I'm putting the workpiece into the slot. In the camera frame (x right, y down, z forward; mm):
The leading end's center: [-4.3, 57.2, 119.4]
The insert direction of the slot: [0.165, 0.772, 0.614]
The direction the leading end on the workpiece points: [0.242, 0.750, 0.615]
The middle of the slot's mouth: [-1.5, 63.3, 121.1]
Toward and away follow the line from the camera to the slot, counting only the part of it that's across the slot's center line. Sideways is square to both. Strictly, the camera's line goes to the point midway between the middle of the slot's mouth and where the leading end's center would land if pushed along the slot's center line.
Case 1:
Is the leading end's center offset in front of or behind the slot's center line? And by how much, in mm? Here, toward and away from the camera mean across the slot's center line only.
Behind, 3 mm

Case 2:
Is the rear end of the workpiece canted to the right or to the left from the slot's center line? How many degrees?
Left, 4.5°

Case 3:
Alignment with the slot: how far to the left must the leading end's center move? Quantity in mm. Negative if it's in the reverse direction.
-1
